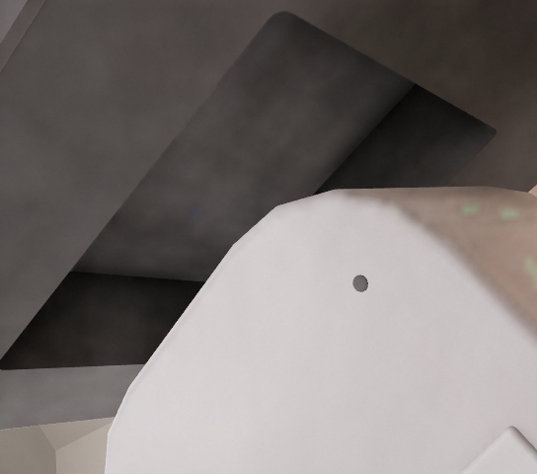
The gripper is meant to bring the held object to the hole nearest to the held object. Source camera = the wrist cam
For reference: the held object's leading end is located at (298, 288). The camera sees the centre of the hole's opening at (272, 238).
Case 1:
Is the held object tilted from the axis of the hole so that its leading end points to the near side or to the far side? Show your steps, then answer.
If it were straight, the held object would be seen about 64° from end-on
It's seen about 72° from end-on
Its back end leans 72 - 64 = 8° to the far side, so its leading end points to the near side
Final answer: near side
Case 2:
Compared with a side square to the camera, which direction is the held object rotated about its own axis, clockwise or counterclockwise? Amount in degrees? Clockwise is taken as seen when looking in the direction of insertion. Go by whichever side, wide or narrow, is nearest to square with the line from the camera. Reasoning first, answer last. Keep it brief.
Across its leading end, its midline runs from (231, 371) to (373, 195)
Square to the camera, that would run from (199, 375) to (392, 206)
So it's rolled about 30° counterclockwise
Final answer: counterclockwise, 30°
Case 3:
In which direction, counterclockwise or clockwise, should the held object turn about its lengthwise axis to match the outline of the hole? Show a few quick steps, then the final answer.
Across its leading end, its midline runs from (231, 371) to (373, 195)
Matched to the hole, that would run from (228, 372) to (375, 195)
So it's rolled about 2° counterclockwise
Final answer: clockwise
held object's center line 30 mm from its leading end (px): (417, 425)
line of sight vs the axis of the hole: 59°
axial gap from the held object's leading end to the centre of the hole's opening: 9.3 mm
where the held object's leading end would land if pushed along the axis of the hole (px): (274, 247)
